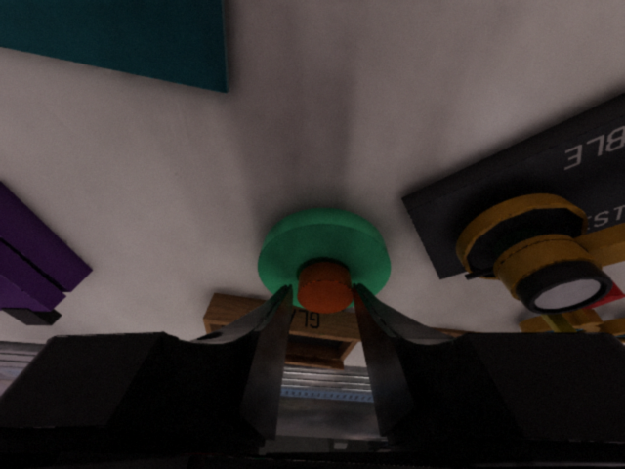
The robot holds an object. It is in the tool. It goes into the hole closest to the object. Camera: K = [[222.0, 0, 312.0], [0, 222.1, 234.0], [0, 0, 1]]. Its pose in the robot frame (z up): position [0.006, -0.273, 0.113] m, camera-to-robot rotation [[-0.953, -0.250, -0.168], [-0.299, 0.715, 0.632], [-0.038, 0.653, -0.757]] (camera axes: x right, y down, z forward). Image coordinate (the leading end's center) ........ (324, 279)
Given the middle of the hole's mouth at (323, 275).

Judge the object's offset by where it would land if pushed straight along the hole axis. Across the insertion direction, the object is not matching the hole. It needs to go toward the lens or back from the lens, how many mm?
Toward the lens, 3.2 mm.
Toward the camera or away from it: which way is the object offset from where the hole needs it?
Away
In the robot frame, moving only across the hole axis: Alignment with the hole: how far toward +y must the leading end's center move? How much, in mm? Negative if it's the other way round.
-2.7
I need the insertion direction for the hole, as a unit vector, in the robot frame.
[0.00, 0.00, -1.00]
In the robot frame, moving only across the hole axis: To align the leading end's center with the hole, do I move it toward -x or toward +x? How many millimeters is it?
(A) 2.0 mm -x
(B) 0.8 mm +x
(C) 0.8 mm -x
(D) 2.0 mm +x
D
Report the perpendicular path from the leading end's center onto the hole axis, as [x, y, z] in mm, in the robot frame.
[2.0, -2.7, 0.0]
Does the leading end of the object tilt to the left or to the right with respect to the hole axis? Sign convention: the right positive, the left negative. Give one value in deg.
-1
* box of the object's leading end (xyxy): [298, 261, 350, 295]
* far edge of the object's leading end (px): (324, 295)
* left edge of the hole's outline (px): (296, 275)
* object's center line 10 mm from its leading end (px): (324, 291)
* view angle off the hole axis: 51 deg
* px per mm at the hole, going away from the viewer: 0.9
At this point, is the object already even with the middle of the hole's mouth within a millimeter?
yes
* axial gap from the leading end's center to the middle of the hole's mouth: 0.7 mm
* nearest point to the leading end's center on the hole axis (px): (323, 276)
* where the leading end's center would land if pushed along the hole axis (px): (324, 278)
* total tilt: 1 deg
